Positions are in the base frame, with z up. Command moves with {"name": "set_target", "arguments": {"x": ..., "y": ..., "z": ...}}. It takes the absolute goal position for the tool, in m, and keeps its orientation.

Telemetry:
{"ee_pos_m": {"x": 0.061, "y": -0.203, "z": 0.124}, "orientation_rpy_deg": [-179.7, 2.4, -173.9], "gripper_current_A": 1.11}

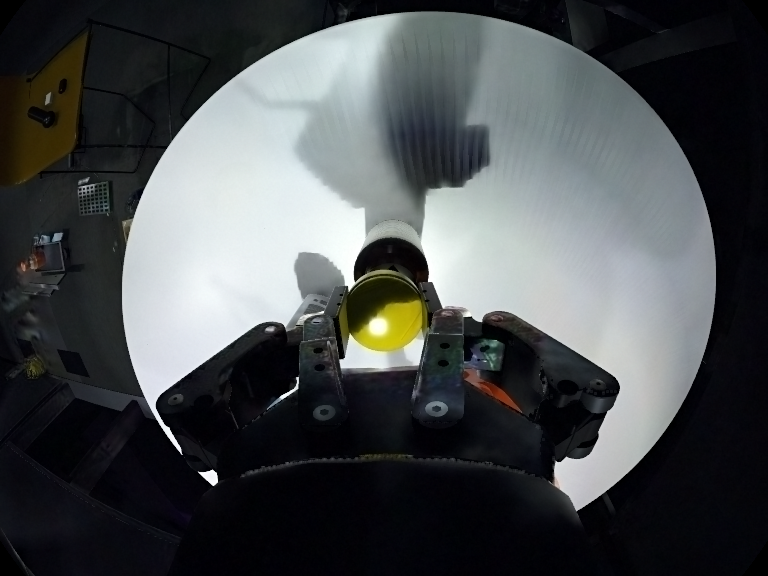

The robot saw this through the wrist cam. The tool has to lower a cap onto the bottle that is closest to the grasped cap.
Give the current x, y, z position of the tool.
{"x": 0.061, "y": -0.203, "z": 0.124}
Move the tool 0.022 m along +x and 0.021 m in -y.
{"name": "set_target", "arguments": {"x": 0.083, "y": -0.224, "z": 0.124}}
